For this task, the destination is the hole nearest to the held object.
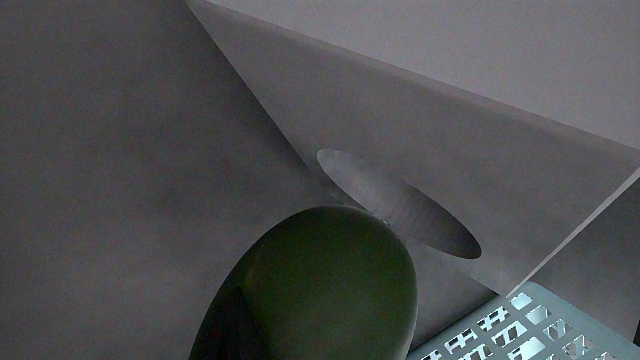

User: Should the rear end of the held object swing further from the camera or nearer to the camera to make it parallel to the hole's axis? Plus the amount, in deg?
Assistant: 5 degrees nearer
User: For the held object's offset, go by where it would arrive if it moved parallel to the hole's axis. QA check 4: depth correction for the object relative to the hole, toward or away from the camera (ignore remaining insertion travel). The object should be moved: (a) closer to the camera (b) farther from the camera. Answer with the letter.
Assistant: a
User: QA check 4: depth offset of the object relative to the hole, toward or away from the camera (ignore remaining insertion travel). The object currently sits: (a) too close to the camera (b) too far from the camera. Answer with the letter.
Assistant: b
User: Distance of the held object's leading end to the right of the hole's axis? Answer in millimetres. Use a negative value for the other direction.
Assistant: -1.6
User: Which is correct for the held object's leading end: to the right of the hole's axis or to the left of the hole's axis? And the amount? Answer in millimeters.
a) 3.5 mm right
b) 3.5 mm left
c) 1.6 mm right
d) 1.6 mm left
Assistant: d
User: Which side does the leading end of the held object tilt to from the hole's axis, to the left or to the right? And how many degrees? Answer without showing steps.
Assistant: 0 degrees
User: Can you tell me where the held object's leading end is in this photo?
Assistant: [378, 218]
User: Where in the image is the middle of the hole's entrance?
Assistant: [392, 205]
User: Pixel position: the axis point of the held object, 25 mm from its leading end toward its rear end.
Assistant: [339, 278]
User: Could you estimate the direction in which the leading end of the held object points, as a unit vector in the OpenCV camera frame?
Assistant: [0.56, -0.82, 0.09]
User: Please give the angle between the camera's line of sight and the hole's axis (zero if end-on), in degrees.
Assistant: 77
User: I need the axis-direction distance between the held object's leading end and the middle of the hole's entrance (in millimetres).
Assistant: 4.9
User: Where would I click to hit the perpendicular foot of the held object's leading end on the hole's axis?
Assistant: [384, 217]
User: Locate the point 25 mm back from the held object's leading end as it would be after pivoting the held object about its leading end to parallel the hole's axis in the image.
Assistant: [339, 278]
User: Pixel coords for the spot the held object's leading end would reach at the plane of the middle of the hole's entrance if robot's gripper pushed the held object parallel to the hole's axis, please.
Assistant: [385, 207]
